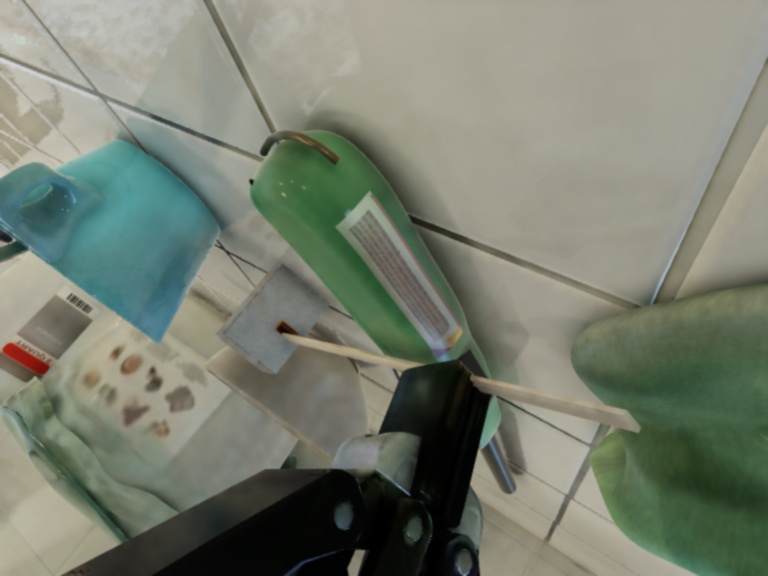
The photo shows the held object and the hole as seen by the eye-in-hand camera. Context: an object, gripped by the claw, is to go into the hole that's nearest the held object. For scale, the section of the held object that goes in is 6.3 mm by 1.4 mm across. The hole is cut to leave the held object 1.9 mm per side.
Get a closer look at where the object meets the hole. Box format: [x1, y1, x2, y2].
[250, 290, 350, 390]
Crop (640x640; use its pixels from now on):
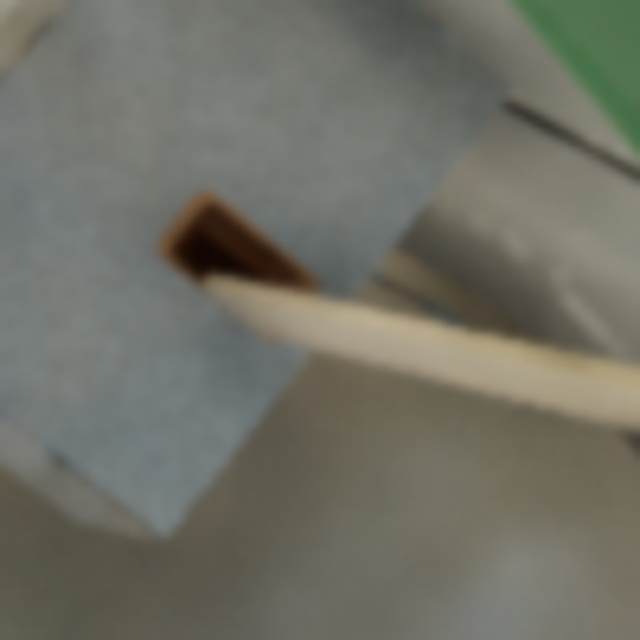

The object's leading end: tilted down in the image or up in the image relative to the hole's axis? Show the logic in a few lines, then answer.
Leading end at (235,304)
50 mm back along its center line: (526,374)
If it were straight, that would be at (424,295)
The difference has a component of 78.6 px down in the image
At about 15.91 px/mm, that's 78.6 / 15.91 = 4.9 mm
Its back end leans asin(4.9 / 50) = 6° that way, so its leading end points up in the image
=> up

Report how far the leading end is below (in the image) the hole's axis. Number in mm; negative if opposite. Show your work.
Leading end at (235,304), hole at (239,266)
Gap along the axis ≈ 0.5 mm
Pushed straight in, it lands at (234,304)
Its miss has a component of 37.5 px down in the image
Scale that way ≈ 13.07 px/mm
Offset = 37.5 / 13.07 = 2.9 mm
=> 2.9

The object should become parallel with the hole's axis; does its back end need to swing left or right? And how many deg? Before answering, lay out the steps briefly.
Leading end at (235,304)
50 mm back along its center line: (526,374)
If it were straight, that would be at (424,295)
The difference has a component of 106.4 px right
At about 15.18 px/mm, that's 106.4 / 15.18 = 7.0 mm
Its back end leans asin(7.0 / 50) = 8° that way, so its leading end points left
=> left, 8 degrees
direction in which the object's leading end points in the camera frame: [-0.53, -0.01, 0.85]
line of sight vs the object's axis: 22 degrees
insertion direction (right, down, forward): [-0.41, 0.10, 0.91]
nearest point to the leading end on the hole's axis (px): (240,266)
